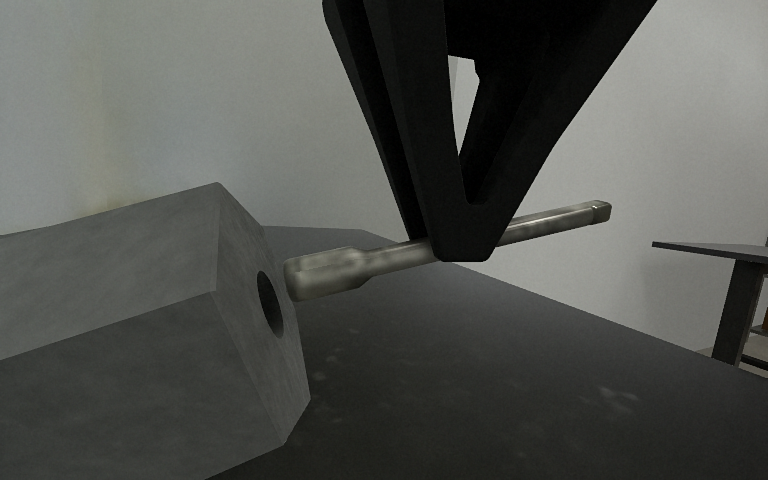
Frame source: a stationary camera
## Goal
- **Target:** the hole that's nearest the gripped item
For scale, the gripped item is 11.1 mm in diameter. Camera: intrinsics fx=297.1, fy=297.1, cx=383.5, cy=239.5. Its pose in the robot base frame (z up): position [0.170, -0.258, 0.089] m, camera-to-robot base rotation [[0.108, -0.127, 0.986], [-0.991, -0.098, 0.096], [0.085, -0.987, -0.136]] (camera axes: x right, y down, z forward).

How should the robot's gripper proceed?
Swing the gripped item's rear end 6 deg up in the image, pivoting on its leading end. Move the gripped item 3.8 mm down in the image. Then guide it straight in.

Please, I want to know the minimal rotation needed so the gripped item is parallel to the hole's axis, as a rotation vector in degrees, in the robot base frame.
[-6, -2, 0]

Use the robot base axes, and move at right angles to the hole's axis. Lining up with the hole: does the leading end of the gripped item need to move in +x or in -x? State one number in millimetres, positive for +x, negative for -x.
-1.0

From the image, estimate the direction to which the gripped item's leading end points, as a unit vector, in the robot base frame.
[-0.33, 0.91, -0.26]

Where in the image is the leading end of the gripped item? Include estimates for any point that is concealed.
(287, 282)

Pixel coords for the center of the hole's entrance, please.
(271, 304)

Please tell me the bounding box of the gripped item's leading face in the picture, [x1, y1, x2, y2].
[281, 260, 292, 304]

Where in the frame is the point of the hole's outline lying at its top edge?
(260, 270)

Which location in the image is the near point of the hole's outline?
(262, 308)

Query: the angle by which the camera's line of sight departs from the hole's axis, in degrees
77

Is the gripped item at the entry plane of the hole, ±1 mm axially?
No

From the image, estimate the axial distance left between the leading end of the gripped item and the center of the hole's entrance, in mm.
5.0

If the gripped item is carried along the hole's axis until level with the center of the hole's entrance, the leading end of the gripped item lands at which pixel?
(266, 288)

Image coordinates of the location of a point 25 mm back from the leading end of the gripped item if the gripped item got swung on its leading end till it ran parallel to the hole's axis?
(381, 250)

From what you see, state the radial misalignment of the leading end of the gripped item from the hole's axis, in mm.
3.9
